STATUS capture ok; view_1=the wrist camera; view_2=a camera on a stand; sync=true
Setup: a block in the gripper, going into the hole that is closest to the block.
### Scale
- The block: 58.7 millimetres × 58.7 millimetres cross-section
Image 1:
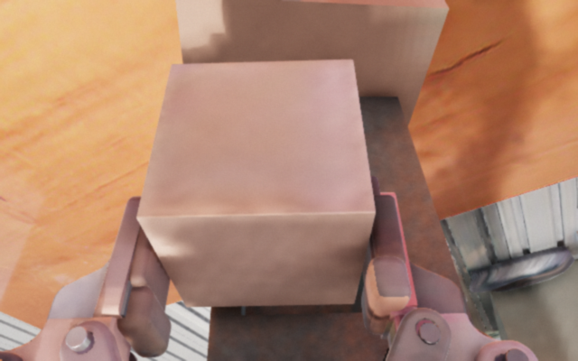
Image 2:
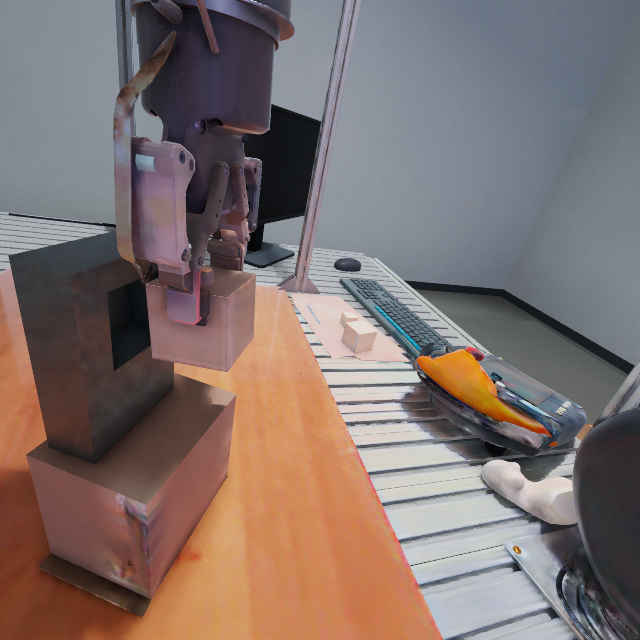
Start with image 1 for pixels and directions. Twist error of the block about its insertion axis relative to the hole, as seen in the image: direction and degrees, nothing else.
clockwise 1.9°
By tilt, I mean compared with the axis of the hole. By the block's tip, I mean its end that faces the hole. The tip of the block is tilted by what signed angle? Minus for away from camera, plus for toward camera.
-5.8°
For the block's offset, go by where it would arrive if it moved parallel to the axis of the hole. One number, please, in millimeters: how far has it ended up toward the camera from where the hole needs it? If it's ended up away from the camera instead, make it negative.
+5 mm
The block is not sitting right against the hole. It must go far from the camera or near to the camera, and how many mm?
Far from the camera, by 5 mm.
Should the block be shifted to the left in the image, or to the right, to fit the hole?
It should be shifted to the right.
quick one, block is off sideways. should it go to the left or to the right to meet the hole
to the right
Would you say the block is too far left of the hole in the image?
Yes
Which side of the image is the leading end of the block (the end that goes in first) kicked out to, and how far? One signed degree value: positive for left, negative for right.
-3.5°
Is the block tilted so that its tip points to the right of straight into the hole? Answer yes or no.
yes
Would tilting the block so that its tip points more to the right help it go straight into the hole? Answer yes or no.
no
